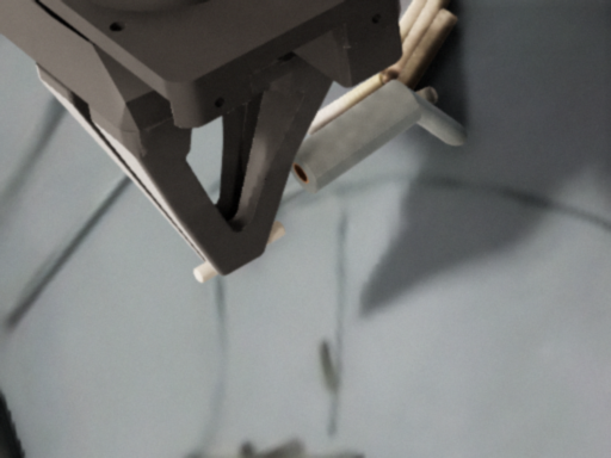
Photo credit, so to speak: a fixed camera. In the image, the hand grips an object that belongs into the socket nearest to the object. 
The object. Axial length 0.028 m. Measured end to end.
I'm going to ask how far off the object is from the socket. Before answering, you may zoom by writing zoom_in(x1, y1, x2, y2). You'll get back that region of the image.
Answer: zoom_in(150, 80, 390, 320)
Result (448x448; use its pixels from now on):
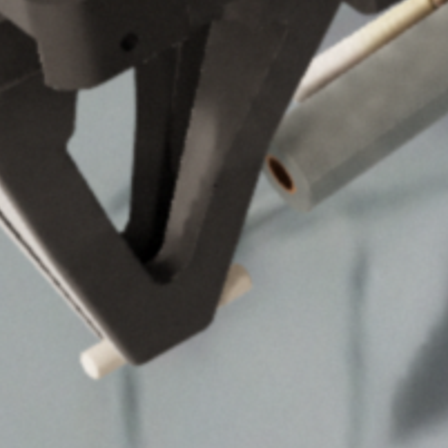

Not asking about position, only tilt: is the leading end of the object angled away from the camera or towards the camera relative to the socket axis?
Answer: Away

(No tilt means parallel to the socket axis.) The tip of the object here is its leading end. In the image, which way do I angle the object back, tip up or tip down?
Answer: Tip up
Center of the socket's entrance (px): (280,174)
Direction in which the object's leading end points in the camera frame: [0.80, -0.47, 0.37]
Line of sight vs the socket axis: 72°
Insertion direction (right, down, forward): [0.78, -0.55, 0.30]
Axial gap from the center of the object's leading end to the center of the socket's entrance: 12.6 mm
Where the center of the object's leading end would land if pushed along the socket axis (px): (311,228)
